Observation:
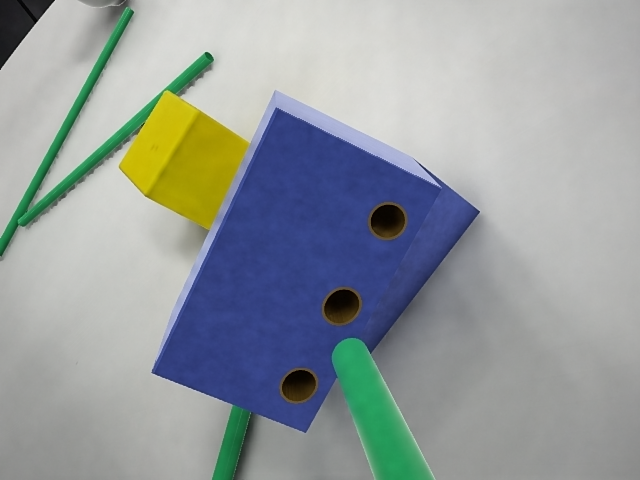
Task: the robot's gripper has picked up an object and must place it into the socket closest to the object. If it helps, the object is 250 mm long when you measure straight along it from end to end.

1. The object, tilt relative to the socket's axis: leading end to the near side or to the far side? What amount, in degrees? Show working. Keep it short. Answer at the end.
If it were straight, the object would be seen about 29° from end-on
It's seen about 24° from end-on
Its rear end leans 29 - 24 = 5° to the near side, so its leading end points to the far side
=> 5° to the far side

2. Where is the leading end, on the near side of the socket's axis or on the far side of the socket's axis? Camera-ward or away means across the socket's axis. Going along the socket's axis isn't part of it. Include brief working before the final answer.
Leading end at (349,355), socket at (341,306)
Gap along the axis ≈ 35.2 mm
Pushed straight in, it lands at (335,294)
Its miss has a component of 12.8 px to the near side
Scale that way ≈ 3.35 px/mm
Offset = 12.8 / 3.35 = 3.8 mm
=> Near side

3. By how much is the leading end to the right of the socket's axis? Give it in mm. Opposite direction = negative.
-0.8

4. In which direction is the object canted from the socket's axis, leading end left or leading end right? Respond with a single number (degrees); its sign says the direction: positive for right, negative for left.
-4

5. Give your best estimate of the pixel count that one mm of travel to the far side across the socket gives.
3.3

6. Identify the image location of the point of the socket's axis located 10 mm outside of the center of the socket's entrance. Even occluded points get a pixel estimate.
(345,322)

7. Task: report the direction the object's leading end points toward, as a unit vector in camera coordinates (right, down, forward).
[-0.11, -0.21, 0.97]

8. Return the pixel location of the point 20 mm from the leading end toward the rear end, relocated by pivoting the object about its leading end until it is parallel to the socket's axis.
(360,404)

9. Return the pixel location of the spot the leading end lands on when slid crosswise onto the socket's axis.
(356,369)
